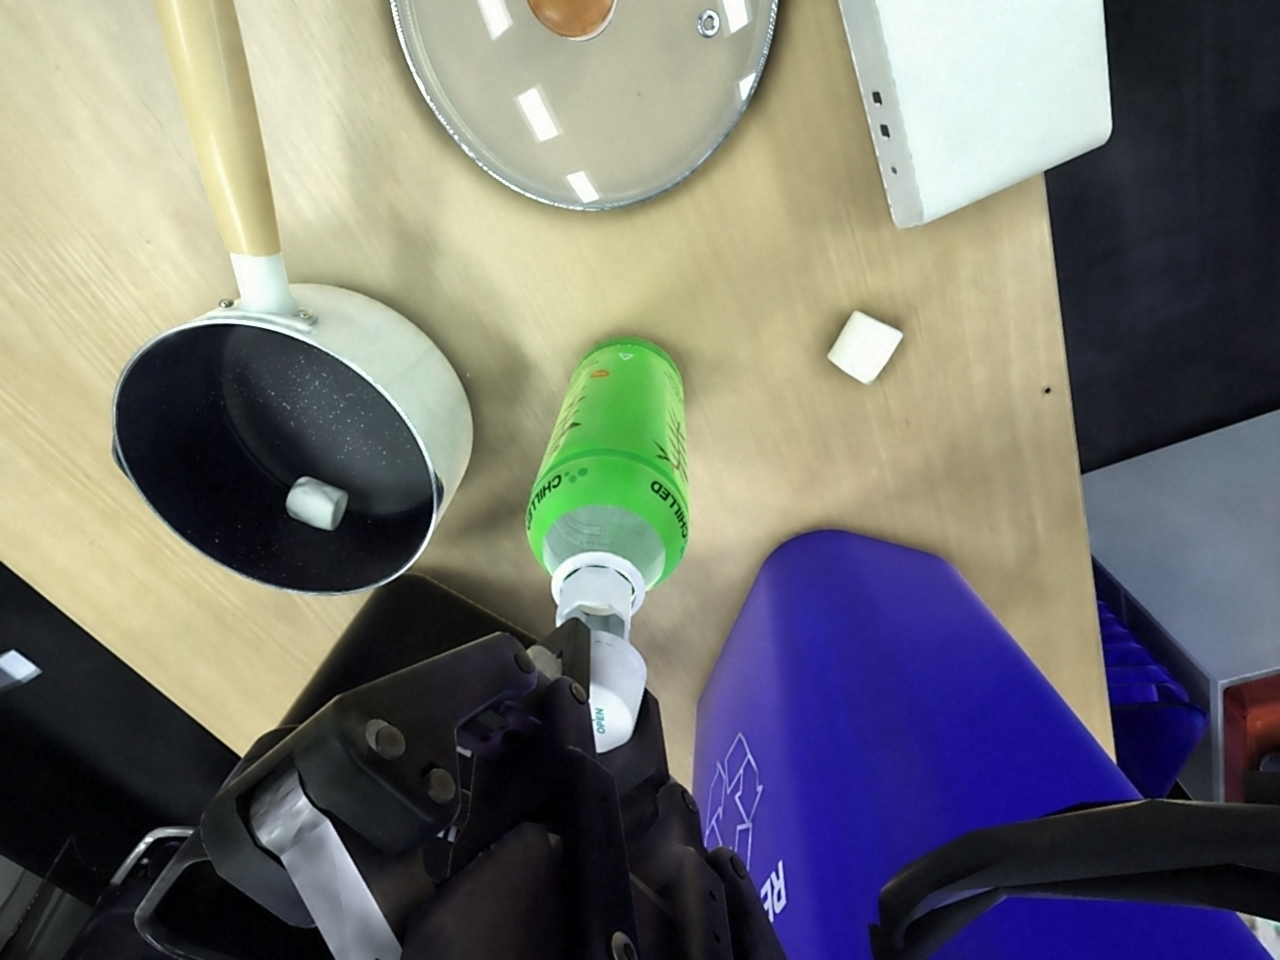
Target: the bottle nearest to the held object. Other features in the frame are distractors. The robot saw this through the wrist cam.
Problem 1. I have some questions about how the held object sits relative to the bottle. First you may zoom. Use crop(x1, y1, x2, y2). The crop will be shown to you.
crop(520, 530, 700, 710)
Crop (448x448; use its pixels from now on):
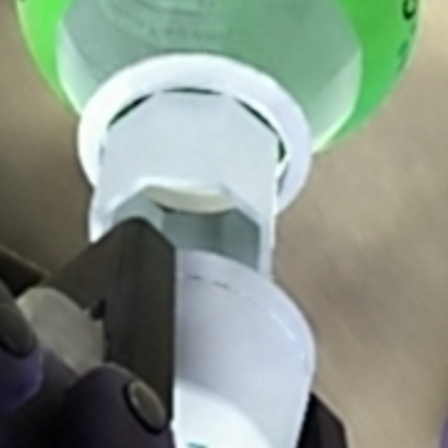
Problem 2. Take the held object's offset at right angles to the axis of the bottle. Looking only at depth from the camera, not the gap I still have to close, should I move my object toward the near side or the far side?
Toward the near side.
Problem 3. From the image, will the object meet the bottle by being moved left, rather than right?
Yes
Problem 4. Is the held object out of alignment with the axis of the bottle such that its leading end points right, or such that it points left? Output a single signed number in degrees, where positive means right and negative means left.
9
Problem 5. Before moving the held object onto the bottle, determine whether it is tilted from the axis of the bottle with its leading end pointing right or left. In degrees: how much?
9° right
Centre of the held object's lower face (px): (199, 338)
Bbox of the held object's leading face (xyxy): [86, 247, 315, 422]
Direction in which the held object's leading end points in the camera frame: [0.19, -0.47, 0.86]
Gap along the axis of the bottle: 8.2 mm
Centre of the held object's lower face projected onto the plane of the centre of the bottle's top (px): (205, 289)
